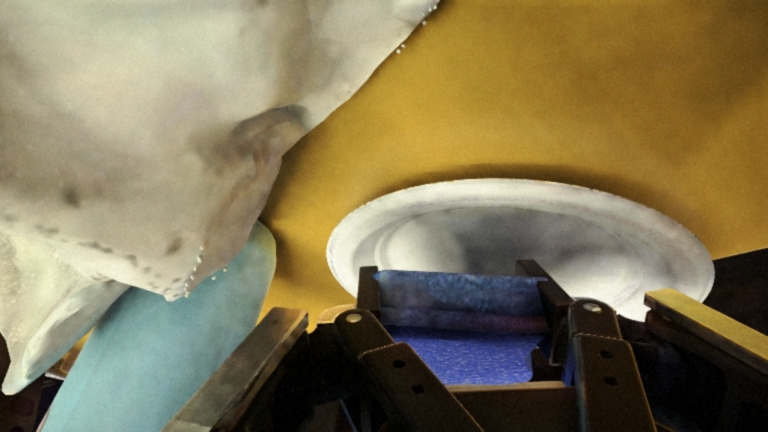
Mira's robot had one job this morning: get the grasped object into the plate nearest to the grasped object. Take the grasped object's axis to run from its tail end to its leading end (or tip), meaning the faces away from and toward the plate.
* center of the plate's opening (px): (498, 293)
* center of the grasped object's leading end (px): (455, 317)
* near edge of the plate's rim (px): (511, 208)
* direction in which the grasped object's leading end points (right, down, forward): [0.07, -0.86, 0.50]
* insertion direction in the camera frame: [0.18, -0.83, 0.53]

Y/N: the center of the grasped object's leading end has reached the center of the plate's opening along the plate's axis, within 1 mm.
no
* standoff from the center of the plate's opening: 20.5 mm
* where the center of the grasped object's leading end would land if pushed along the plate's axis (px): (459, 276)

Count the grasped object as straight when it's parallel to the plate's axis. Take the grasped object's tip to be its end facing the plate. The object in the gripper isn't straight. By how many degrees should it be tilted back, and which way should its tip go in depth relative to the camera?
3°, tip away from the camera

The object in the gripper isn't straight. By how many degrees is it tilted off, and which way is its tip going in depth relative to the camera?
3°, tip toward the camera

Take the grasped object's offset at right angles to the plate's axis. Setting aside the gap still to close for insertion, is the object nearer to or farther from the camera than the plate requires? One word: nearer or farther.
nearer

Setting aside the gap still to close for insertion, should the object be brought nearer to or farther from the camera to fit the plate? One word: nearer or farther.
farther

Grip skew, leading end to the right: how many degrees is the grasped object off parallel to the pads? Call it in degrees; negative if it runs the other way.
6
